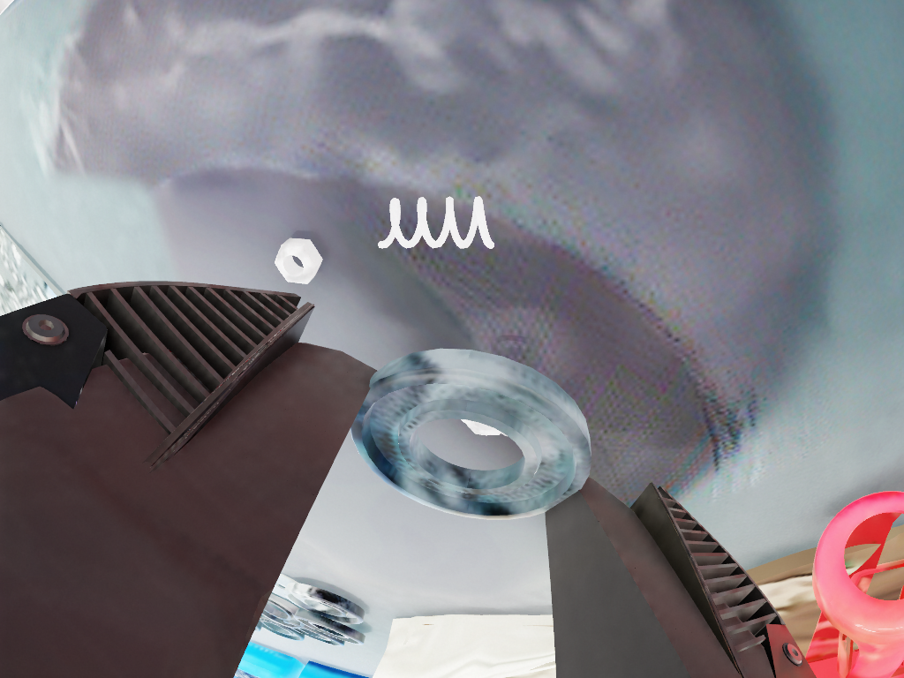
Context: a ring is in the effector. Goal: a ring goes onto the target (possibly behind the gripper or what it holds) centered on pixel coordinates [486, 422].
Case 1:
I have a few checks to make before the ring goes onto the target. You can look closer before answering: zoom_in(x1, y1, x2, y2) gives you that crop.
zoom_in(280, 270, 640, 630)
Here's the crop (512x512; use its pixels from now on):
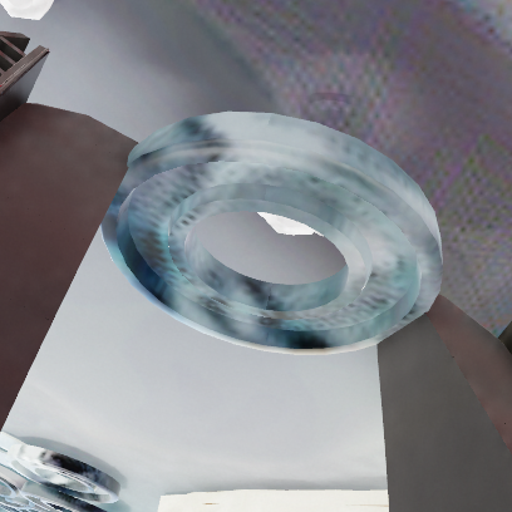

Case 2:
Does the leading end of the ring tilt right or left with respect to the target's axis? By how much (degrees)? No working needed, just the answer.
0.9° right

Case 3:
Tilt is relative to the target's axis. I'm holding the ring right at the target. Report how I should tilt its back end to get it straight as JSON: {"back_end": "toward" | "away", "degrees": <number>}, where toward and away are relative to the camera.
{"back_end": "toward", "degrees": 4.9}

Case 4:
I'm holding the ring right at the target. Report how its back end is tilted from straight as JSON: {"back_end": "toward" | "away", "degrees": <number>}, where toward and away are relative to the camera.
{"back_end": "away", "degrees": 4.9}

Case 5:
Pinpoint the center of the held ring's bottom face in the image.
[272, 238]

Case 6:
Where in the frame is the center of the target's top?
[293, 215]

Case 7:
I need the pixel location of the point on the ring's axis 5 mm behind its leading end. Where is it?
[265, 266]

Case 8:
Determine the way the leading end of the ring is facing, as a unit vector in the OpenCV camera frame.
[0.22, -0.63, 0.74]

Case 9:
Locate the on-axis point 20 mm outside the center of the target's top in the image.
[270, 325]

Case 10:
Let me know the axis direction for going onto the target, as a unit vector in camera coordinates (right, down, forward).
[0.20, -0.57, 0.80]

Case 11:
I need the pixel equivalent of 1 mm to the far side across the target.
4.7

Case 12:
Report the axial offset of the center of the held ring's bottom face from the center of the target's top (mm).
5.4

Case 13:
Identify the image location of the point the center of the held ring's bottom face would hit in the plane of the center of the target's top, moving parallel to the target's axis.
[278, 211]

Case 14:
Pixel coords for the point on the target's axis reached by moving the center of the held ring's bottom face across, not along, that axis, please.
[287, 242]

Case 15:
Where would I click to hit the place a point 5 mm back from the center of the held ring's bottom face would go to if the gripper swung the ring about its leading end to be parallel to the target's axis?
[266, 264]

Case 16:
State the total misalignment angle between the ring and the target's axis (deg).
4.9
